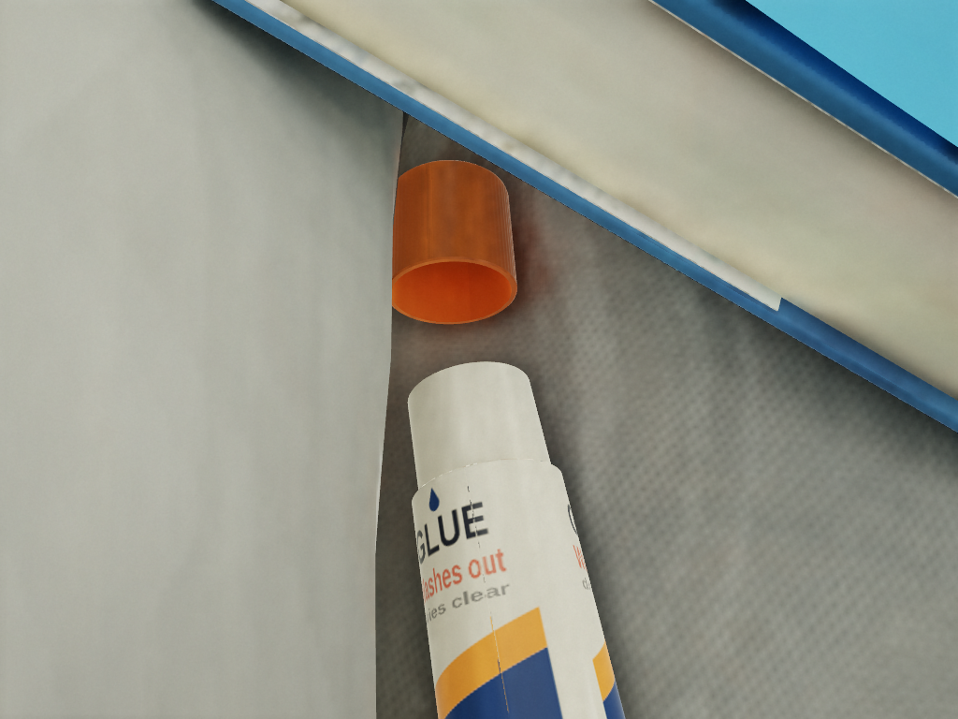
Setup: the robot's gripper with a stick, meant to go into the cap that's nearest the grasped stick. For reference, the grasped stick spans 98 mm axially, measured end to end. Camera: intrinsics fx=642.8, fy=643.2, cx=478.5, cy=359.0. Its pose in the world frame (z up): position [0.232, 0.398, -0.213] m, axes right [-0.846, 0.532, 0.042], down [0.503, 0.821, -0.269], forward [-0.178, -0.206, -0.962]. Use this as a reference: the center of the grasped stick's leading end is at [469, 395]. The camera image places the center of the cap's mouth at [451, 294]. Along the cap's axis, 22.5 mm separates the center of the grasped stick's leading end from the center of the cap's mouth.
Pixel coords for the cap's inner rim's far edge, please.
[453, 322]

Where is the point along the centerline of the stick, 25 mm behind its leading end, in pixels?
[493, 523]

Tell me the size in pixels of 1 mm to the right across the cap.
4.9

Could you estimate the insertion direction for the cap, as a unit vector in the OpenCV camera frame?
[-0.05, -0.91, 0.41]

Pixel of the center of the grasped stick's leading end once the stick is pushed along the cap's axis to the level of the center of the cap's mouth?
[464, 292]

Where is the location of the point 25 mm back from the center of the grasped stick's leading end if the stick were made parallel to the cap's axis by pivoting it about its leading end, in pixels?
[475, 530]

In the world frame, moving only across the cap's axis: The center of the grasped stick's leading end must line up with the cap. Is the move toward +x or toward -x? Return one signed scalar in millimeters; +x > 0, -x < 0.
2

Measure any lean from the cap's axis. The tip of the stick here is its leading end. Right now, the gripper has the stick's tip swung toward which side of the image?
Left

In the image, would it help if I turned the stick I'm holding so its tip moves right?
Yes

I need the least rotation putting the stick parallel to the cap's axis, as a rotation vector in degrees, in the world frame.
[-7, 5, -7]

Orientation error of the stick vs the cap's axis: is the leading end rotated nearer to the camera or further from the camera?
Further

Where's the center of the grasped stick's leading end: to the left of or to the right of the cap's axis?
Right

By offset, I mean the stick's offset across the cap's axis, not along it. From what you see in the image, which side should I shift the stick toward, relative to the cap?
The left

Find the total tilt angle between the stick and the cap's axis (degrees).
11
